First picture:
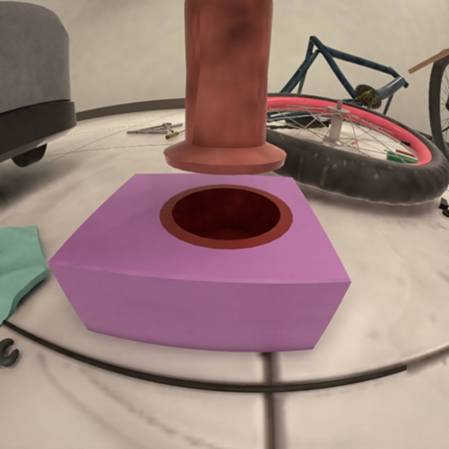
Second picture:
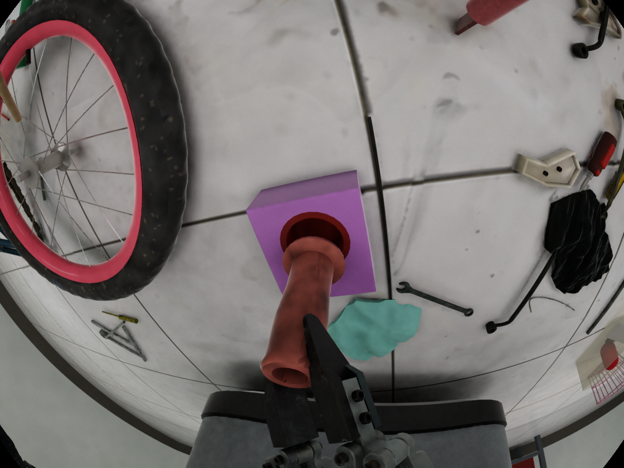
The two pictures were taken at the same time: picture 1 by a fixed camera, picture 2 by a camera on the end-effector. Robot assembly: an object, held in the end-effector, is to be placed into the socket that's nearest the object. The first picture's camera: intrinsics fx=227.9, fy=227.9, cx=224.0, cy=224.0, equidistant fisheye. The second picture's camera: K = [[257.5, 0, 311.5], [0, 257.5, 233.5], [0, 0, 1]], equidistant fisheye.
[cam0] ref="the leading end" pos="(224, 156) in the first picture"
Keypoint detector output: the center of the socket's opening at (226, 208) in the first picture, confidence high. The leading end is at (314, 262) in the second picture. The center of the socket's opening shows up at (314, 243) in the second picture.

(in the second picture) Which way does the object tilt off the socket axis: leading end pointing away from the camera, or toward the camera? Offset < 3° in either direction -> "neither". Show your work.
If it were straight, the object would be seen about 39° from end-on
It's seen about 39° from end-on
Its rear end leans 39 - 39 = 0°
=> neither
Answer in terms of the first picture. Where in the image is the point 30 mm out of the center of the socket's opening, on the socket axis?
(228, 133)
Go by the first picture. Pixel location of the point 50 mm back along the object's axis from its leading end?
(228, 18)
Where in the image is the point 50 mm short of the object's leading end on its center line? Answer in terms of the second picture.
(302, 318)
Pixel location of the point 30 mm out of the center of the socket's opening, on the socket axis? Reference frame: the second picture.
(309, 268)
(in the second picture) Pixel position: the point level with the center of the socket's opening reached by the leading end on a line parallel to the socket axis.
(317, 244)
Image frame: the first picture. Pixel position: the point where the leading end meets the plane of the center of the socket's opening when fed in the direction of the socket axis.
(223, 210)
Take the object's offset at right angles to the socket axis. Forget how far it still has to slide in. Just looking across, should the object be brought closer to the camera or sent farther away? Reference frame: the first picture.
farther away
